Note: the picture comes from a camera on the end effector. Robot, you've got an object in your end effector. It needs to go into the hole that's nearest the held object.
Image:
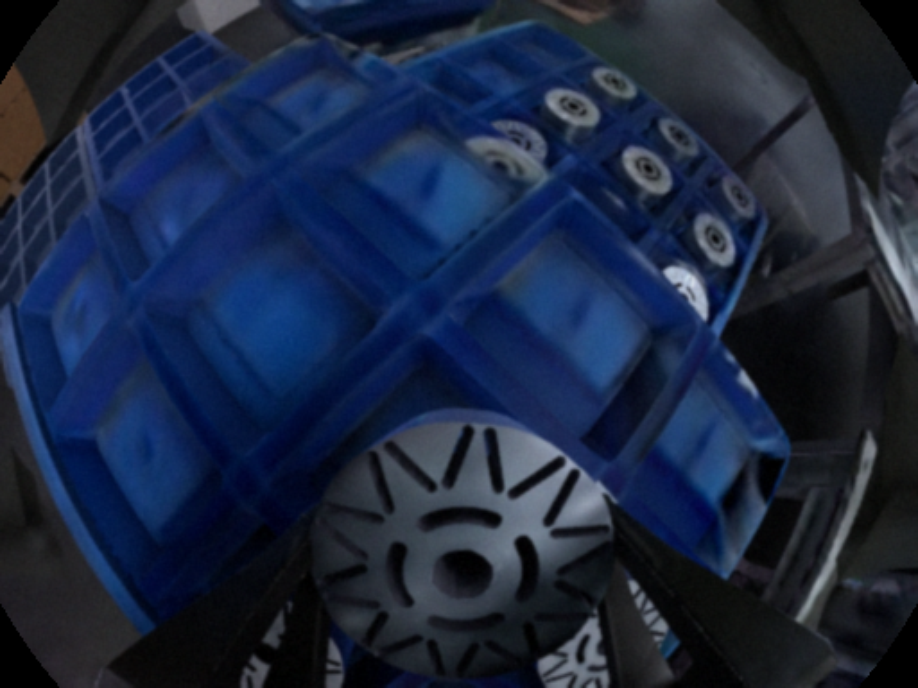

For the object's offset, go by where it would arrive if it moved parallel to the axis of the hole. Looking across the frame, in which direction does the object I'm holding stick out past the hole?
To the right.
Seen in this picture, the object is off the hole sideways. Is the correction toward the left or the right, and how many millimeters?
Toward the left, 9.7 mm
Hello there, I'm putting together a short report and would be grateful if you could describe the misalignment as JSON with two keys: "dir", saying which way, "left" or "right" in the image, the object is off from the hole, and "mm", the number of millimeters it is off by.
{"dir": "right", "mm": 9.7}
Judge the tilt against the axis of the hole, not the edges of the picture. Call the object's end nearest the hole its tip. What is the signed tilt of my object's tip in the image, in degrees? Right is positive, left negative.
6.4°
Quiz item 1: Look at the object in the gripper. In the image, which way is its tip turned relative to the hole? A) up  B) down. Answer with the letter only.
A
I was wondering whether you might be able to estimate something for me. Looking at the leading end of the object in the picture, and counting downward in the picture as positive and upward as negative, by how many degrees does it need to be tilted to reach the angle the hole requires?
+6.9°
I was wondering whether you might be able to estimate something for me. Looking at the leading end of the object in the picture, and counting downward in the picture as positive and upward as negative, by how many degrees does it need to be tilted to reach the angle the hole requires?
+6.9°
